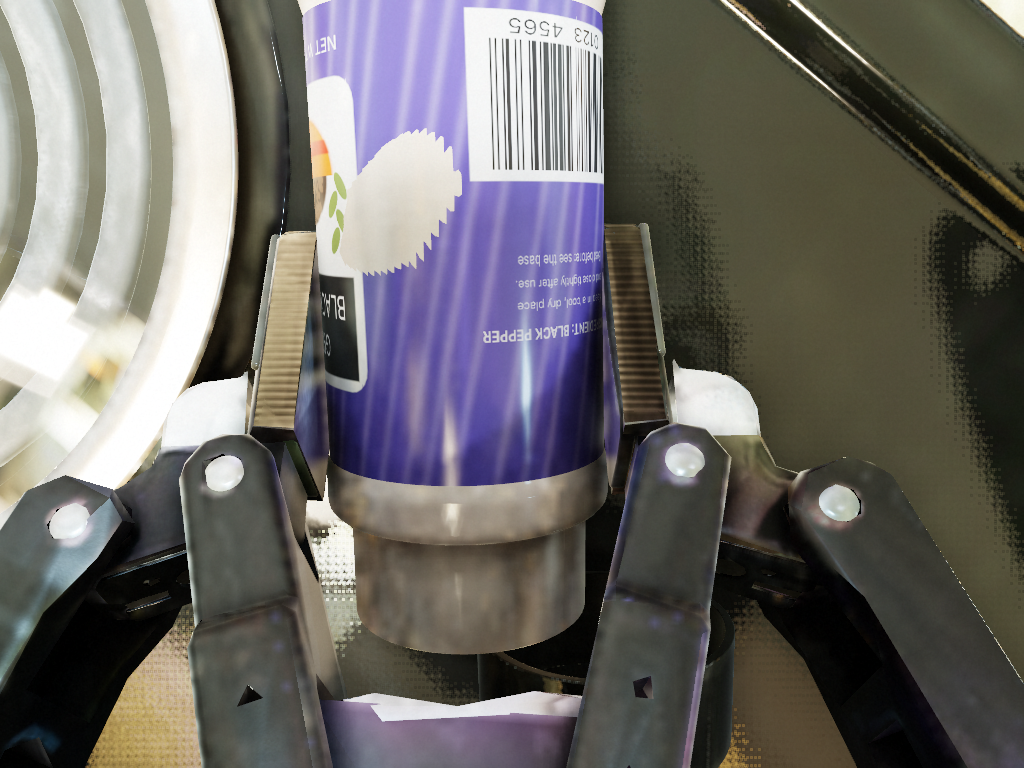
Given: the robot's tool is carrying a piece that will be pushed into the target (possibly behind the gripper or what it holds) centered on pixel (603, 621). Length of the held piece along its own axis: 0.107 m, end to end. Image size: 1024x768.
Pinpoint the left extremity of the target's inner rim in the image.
[484, 623]
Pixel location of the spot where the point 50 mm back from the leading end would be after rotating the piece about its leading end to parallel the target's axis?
[459, 305]
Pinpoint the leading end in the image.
[471, 602]
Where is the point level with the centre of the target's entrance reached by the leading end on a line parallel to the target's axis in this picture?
[472, 632]
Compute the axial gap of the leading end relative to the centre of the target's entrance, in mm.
5.5 mm
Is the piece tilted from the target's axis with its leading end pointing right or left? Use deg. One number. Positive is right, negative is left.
-1
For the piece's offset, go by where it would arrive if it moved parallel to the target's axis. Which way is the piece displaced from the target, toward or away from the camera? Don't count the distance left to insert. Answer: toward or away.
toward
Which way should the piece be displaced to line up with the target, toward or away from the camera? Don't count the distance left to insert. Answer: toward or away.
away
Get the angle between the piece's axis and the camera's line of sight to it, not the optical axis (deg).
66°
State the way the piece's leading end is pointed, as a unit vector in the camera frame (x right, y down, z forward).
[0.02, 0.98, 0.18]
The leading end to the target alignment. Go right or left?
right
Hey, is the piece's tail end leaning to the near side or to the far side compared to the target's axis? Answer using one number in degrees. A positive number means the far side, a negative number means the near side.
0
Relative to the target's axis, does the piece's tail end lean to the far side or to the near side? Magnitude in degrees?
0°
